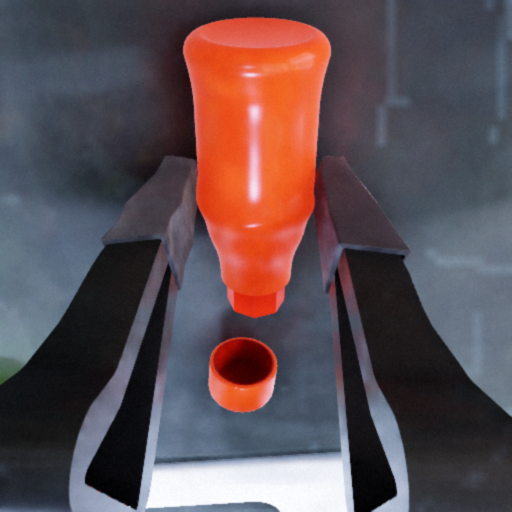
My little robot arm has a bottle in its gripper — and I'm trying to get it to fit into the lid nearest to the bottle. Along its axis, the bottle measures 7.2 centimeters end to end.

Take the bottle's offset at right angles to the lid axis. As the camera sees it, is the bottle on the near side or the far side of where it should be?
the far side
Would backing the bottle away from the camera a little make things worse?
Yes
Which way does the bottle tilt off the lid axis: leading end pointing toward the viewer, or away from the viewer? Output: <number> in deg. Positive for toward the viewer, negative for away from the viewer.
+1
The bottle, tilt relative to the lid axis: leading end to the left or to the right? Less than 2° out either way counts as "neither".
Right
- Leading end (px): [255, 298]
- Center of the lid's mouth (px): [243, 361]
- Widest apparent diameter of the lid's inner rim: 57 px
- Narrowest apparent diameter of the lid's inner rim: 44 px
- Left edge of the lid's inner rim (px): [214, 357]
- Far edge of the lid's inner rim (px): [246, 340]
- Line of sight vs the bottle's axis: 49°
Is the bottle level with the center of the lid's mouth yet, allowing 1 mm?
No
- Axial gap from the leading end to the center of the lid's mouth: 21 mm
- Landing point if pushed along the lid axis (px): [249, 350]
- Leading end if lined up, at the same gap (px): [249, 308]
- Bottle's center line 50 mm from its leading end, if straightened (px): [275, 133]
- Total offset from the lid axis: 5 mm
